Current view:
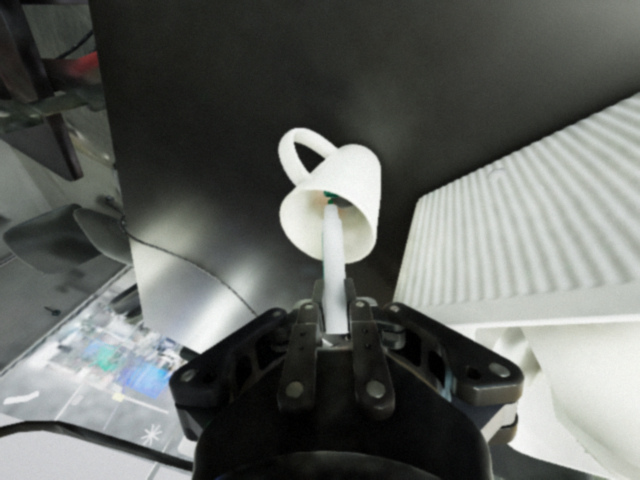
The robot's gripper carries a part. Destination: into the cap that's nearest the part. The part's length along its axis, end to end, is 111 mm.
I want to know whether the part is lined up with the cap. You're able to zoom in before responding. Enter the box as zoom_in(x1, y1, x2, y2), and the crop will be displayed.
zoom_in(270, 170, 370, 270)
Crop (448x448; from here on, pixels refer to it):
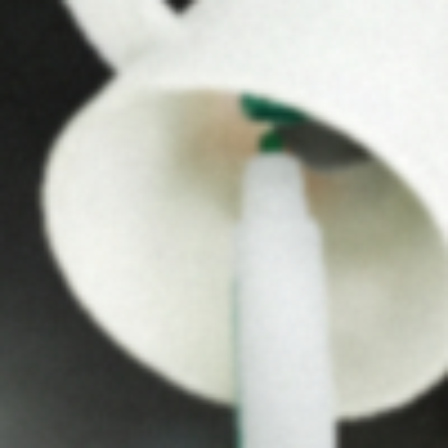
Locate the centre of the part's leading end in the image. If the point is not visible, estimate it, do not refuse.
(270, 133)
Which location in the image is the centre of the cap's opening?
(280, 114)
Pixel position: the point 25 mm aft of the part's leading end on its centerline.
(276, 248)
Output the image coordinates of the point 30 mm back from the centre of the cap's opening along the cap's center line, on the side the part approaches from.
(275, 258)
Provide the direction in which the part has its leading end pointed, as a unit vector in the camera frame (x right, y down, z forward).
[-0.03, -0.95, 0.31]
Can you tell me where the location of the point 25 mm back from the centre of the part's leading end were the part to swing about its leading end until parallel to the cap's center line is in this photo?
(266, 256)
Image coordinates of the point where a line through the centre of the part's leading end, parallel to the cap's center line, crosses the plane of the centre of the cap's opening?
(271, 108)
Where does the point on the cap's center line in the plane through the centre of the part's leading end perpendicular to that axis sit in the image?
(279, 138)
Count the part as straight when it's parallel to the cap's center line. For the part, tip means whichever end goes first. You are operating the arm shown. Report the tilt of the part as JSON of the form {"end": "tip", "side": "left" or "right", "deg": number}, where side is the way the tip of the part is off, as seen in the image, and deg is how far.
{"end": "tip", "side": "left", "deg": 4}
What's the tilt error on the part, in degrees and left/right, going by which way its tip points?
4° left
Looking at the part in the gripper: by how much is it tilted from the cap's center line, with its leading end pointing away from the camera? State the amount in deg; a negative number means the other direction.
15
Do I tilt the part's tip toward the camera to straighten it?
Yes.
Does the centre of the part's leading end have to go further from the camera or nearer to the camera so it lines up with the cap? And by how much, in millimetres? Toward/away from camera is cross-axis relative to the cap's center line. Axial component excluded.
Can't tell exactly from this view: somewhere between 0 mm and 15 mm further. A closer look or another angle would help.
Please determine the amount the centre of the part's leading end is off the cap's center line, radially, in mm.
5
